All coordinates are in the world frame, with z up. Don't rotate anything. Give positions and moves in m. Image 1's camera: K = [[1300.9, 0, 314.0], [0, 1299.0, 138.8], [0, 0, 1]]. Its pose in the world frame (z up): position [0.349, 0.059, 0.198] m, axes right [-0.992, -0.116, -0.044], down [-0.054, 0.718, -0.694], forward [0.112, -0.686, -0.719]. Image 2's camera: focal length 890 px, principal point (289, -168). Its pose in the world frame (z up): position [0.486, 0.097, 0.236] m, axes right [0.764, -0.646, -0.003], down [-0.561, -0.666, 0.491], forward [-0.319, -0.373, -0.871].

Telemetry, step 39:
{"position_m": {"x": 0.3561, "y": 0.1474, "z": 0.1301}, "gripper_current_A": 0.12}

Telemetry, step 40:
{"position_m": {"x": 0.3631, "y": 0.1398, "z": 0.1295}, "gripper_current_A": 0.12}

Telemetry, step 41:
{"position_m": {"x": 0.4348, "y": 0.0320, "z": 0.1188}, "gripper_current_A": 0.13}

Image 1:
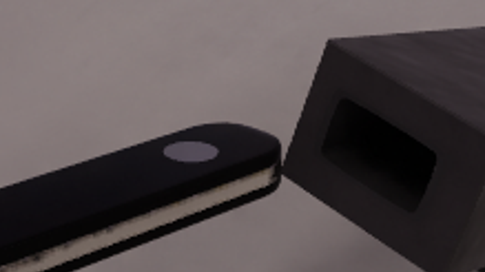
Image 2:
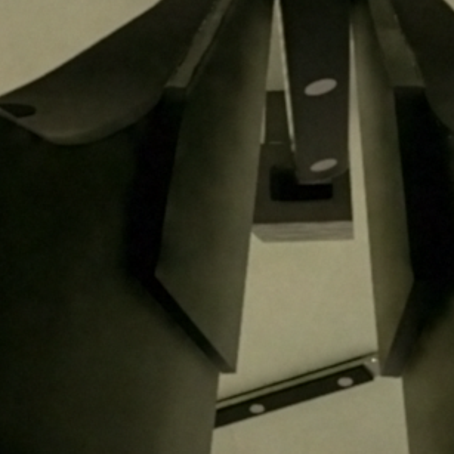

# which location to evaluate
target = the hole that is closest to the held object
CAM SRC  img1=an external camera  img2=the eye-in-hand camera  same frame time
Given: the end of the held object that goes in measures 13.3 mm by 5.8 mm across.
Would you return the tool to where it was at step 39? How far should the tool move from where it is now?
{"x": -0.0787, "y": 0.1154, "z": 0.0113}
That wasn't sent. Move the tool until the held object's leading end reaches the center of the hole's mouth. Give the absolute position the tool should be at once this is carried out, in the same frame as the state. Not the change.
{"x": 0.4217, "y": 0.0243, "z": 0.1106}
